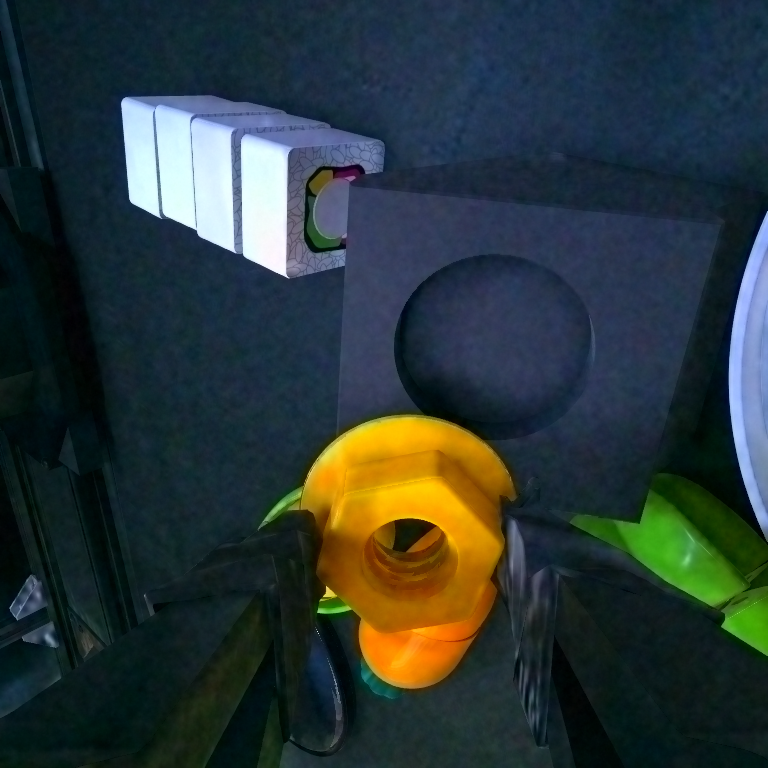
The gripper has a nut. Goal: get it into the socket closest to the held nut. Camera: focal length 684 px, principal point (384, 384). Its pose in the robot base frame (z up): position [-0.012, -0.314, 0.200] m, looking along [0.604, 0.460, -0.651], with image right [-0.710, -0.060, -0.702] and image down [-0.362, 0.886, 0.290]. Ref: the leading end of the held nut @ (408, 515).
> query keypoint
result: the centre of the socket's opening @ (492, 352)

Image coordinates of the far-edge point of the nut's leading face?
(396, 604)
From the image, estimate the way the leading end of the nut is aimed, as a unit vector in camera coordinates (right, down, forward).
[0.02, -0.33, 0.94]
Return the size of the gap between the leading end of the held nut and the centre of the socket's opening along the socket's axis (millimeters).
28.4 mm
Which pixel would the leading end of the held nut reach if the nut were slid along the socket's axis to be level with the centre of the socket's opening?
(427, 431)
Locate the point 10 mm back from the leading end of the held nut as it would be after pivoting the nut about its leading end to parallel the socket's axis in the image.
(398, 554)
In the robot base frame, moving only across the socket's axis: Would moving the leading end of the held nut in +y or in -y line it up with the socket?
-y
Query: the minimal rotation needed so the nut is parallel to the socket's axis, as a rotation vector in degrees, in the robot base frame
[-5, 8, -3]
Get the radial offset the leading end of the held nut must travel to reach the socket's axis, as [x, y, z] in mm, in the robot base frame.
[-7.8, -18.0, -6.4]
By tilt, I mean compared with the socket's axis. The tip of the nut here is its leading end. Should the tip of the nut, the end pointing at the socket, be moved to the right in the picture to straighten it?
Yes
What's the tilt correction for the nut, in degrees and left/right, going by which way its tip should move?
8° right
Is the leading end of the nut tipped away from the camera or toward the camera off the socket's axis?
away
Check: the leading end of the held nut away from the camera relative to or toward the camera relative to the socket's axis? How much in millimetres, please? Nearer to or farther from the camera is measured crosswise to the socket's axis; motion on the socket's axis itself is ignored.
away, 18.4 mm
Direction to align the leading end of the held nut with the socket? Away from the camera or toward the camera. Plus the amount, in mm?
toward, 18.4 mm
